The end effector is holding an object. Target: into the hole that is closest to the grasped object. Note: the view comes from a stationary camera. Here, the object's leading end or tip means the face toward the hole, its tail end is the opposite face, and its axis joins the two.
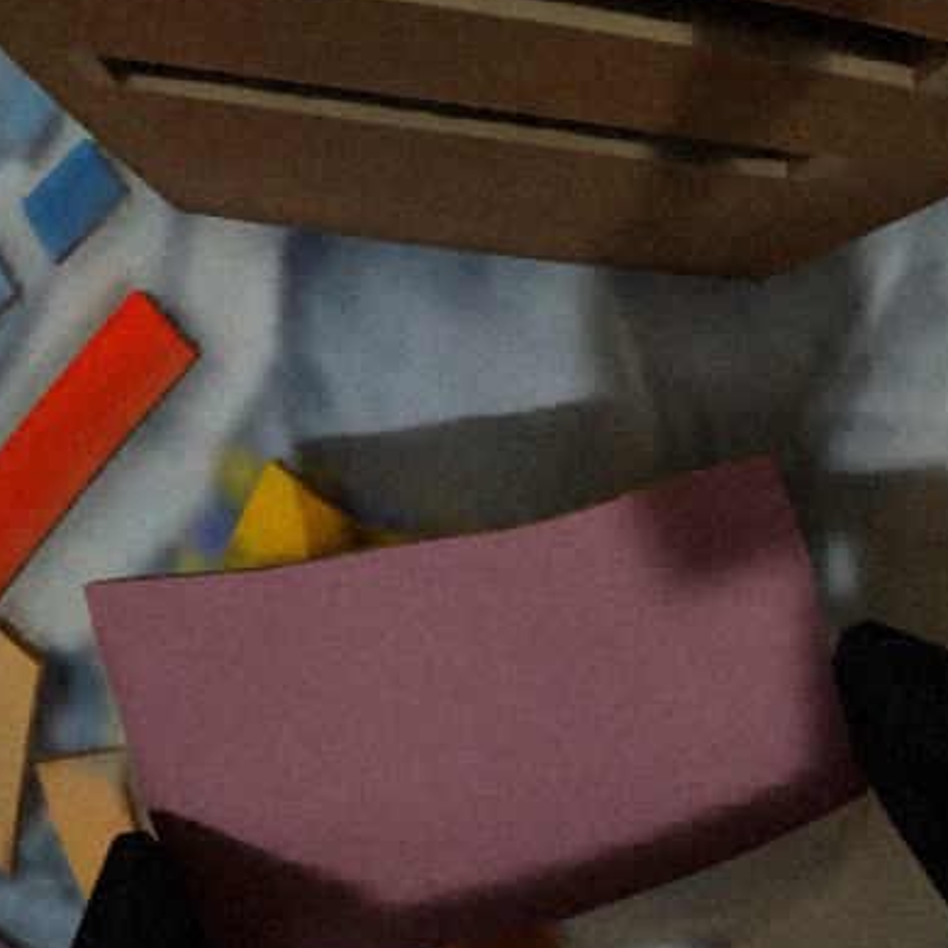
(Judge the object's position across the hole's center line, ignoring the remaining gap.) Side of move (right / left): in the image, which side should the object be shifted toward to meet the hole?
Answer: Left
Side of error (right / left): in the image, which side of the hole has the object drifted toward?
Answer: Right
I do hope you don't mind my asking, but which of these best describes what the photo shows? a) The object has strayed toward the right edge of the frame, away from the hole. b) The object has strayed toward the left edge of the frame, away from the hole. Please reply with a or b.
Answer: a
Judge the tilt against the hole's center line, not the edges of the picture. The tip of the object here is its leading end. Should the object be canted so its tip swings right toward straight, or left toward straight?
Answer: Right
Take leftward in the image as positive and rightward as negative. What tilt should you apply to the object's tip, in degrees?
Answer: -16°
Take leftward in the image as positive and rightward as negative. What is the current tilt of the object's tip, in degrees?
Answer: 16°
